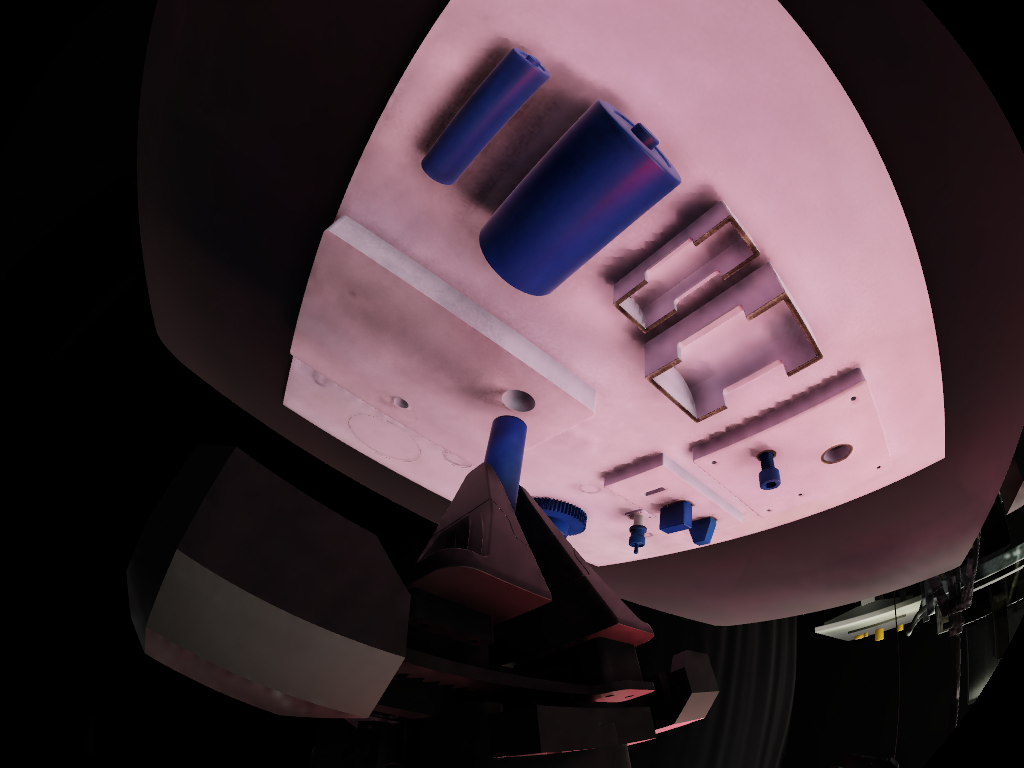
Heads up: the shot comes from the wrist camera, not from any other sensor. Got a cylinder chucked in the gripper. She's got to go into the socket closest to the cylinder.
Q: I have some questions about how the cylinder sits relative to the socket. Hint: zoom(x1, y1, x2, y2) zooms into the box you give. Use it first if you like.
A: zoom(430, 350, 590, 510)
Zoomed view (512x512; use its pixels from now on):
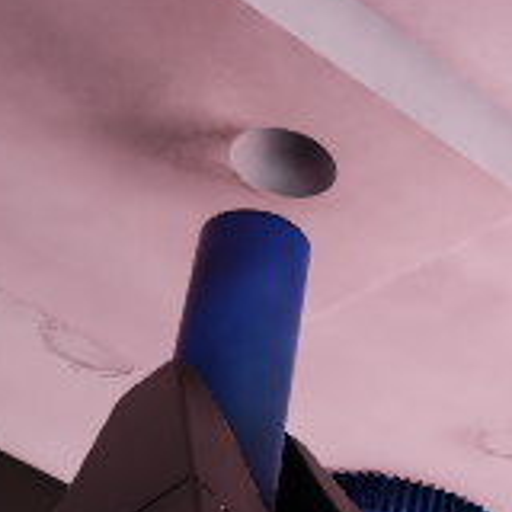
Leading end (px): (255, 242)
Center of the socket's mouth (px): (283, 164)
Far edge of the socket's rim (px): (274, 194)
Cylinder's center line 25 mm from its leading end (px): (227, 395)
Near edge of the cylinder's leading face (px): (264, 208)
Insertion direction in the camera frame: [0.23, -0.74, 0.63]
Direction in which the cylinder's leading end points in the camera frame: [0.13, -0.71, 0.70]
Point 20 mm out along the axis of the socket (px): (253, 269)

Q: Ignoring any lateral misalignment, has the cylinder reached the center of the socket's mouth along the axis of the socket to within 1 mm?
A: No
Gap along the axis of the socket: 21.8 mm
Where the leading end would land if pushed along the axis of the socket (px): (288, 125)

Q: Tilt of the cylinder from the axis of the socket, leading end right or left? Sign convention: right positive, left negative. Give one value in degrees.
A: -4.7

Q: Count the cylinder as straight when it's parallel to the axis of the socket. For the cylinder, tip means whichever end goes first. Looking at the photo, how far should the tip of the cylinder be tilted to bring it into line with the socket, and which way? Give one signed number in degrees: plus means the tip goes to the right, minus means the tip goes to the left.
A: 4.7°

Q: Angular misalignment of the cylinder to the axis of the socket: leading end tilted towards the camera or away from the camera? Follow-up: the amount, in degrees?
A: Away, 4.8 degrees

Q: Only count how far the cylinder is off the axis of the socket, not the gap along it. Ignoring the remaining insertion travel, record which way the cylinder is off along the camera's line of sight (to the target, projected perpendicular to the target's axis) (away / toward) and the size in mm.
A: Toward, 9.7 mm
